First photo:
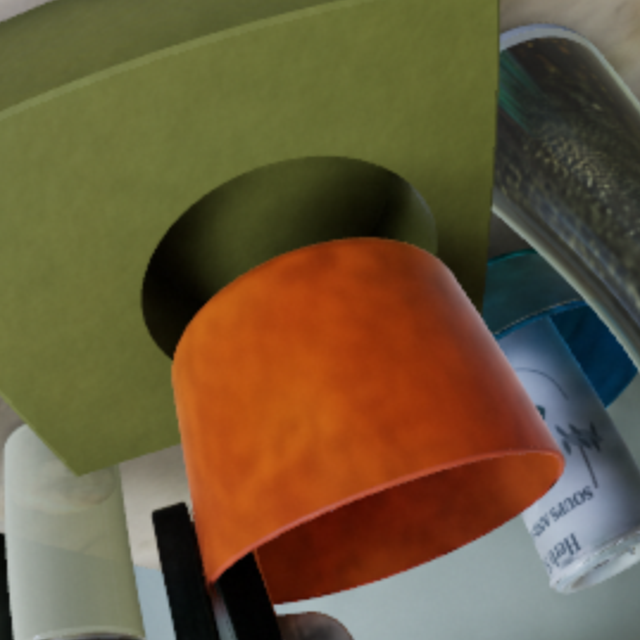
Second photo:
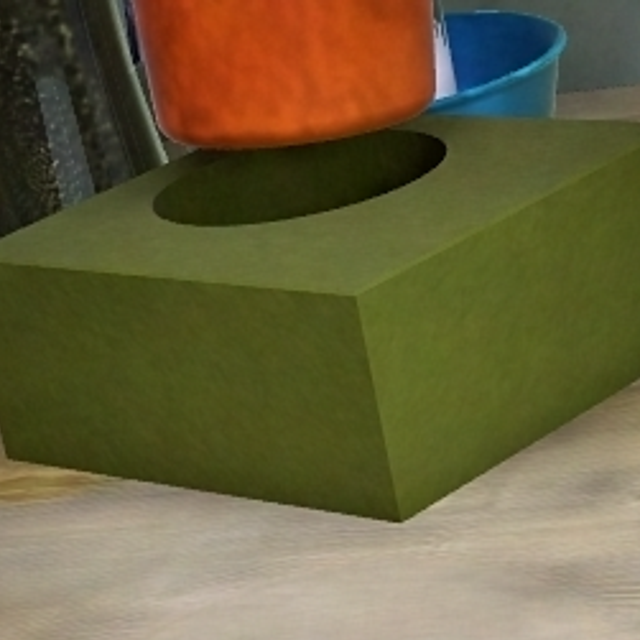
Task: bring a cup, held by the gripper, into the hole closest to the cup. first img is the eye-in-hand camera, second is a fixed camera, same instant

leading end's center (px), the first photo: [313, 331]
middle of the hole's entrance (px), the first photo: [295, 286]
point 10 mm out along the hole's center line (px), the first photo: [308, 316]
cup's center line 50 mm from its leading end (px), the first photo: [393, 539]
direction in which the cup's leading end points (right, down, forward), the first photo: [-0.27, -0.84, 0.47]
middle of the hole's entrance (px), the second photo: [299, 176]
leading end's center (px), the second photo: [299, 125]
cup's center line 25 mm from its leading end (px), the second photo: [286, 19]
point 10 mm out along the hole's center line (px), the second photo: [290, 135]
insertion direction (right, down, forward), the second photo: [0.19, 0.93, 0.32]
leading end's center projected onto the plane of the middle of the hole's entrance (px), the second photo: [308, 171]
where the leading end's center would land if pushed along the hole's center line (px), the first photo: [298, 295]
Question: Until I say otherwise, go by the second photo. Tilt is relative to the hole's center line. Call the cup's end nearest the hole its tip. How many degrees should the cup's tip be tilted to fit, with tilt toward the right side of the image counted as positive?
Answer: 4°
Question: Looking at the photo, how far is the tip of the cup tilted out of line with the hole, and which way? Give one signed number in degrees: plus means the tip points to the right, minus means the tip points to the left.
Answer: -4°
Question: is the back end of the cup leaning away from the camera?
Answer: yes
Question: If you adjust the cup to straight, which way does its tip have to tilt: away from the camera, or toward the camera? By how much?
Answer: Away from the camera, 5 degrees
